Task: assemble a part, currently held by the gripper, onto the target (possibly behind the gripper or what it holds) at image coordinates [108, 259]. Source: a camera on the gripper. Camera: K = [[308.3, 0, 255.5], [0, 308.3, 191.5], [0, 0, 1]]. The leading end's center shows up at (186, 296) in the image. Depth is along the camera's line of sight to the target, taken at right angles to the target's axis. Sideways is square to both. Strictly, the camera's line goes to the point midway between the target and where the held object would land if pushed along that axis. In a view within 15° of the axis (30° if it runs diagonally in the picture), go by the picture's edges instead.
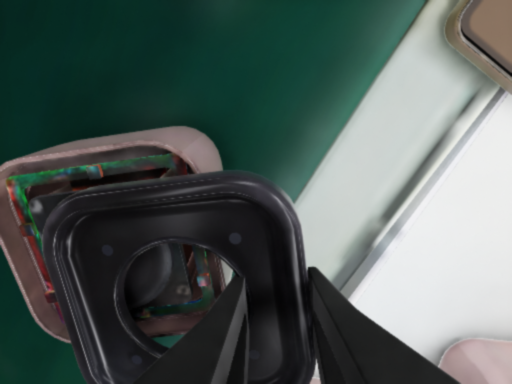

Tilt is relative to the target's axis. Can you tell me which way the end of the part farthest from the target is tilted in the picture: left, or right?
Left
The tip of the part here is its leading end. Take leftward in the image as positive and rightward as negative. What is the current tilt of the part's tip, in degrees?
-6°
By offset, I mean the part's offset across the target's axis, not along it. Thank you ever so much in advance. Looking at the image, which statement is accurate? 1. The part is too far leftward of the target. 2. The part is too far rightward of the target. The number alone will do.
2
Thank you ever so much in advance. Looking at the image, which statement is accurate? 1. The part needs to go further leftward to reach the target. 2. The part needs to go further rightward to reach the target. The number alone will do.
1
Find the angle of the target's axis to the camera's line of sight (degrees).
39 degrees
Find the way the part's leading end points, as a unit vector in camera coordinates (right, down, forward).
[0.09, -0.24, 0.97]
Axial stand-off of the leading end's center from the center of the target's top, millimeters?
6 mm
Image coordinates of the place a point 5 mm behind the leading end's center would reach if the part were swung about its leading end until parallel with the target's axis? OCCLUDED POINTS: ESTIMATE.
(183, 305)
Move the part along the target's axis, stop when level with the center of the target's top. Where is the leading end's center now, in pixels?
(190, 285)
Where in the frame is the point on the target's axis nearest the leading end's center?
(100, 269)
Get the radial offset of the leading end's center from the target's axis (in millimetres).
32 mm
